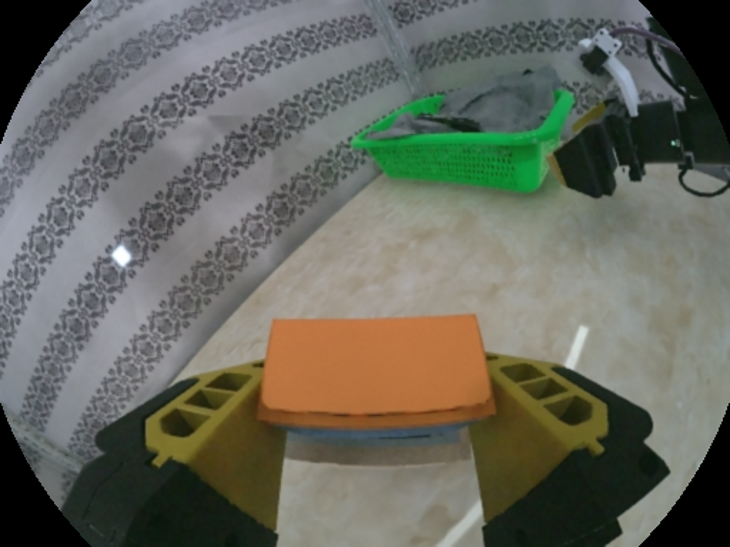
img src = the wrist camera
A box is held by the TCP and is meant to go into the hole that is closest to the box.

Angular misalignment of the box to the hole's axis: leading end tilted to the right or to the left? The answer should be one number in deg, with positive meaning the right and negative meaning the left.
-0.1

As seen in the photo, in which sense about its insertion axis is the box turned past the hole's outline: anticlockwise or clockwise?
anticlockwise

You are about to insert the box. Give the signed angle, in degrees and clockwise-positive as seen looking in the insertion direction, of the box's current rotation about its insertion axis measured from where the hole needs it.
-2.1°

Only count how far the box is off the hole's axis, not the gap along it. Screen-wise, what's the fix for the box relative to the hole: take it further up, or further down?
Take it further up on the screen.

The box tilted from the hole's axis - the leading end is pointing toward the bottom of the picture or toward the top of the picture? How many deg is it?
Down, 0.5°

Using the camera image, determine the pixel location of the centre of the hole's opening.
(369, 400)

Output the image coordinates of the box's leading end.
(375, 402)

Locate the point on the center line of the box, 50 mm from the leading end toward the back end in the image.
(375, 366)

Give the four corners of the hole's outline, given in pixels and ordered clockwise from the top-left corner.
(302, 362), (438, 363), (443, 436), (293, 432)

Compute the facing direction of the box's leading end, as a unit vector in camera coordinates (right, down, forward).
[0.04, 0.63, 0.78]

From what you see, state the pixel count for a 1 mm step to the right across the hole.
2.2

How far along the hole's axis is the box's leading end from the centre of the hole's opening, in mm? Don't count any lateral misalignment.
Hard to tell from nearly end-on: roughly 0 to 11 mm. A side view would help.

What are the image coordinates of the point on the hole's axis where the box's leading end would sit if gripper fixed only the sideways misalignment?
(368, 397)

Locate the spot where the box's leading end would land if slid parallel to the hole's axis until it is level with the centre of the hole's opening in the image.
(375, 405)
